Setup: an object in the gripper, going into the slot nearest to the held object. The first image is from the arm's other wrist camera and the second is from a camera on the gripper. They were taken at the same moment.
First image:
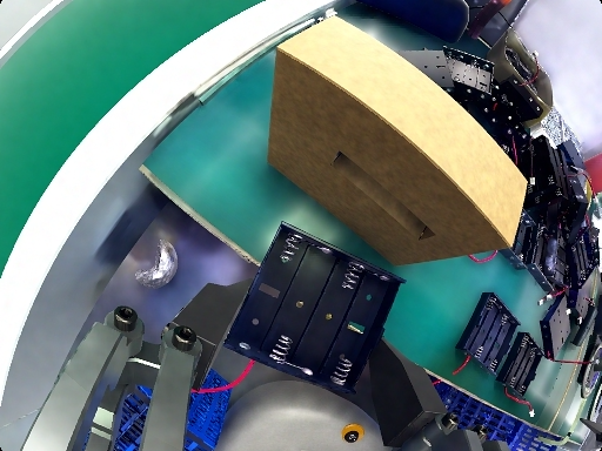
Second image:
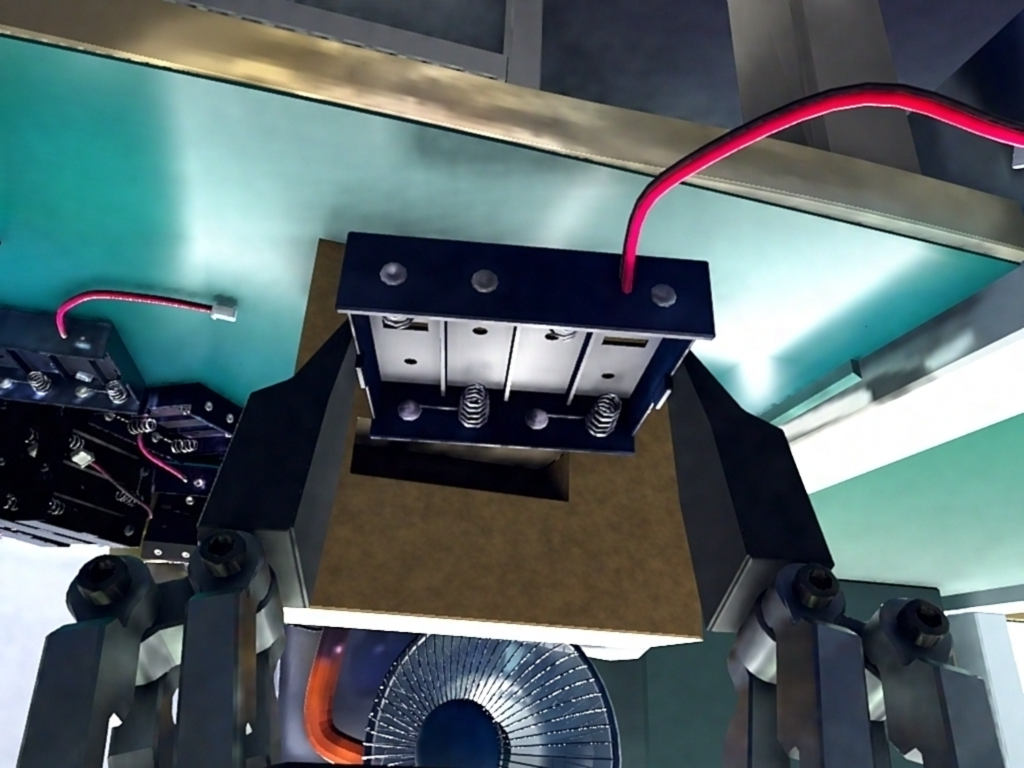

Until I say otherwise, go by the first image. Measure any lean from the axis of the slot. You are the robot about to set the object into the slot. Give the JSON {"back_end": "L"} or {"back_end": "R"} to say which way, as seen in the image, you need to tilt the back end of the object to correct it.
{"back_end": "L"}
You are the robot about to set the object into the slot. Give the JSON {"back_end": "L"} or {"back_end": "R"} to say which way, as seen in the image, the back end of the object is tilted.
{"back_end": "R"}
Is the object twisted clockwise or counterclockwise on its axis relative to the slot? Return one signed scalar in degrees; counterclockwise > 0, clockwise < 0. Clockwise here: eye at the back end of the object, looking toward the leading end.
0
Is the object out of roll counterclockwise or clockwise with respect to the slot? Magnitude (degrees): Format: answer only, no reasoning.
0 degrees
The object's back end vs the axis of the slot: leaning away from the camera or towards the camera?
away
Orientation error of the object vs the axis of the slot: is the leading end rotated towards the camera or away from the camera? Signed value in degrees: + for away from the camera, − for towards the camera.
-4
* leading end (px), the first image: (344, 252)
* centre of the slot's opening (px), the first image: (383, 198)
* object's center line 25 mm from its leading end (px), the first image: (321, 303)
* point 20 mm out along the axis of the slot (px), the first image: (362, 228)
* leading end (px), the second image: (504, 418)
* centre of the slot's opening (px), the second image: (466, 460)
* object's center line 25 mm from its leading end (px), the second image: (513, 372)
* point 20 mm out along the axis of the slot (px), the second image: (486, 438)
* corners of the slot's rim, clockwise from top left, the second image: (357, 416), (569, 449), (569, 502), (349, 473)
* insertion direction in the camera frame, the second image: [-0.32, 0.38, 0.87]
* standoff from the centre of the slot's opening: 35 mm
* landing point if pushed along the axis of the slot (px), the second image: (467, 459)
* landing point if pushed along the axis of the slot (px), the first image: (382, 198)
